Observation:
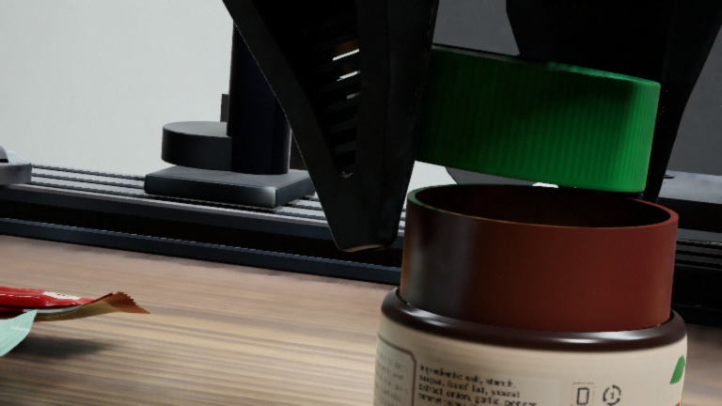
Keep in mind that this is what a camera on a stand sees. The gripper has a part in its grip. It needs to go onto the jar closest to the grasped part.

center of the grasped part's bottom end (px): (494,164)
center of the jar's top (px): (542,204)
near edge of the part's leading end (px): (492,175)
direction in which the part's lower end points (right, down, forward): [-0.16, 0.98, 0.10]
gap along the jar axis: 6 mm
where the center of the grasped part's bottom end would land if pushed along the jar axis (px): (492,190)

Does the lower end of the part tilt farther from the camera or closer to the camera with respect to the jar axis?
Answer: closer

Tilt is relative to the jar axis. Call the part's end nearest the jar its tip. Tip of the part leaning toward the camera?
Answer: Yes

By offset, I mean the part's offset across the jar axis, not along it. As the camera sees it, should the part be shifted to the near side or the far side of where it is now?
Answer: the near side

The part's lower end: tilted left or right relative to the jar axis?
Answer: left

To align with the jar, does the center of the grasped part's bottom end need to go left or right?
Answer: right

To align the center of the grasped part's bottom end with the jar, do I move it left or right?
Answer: right
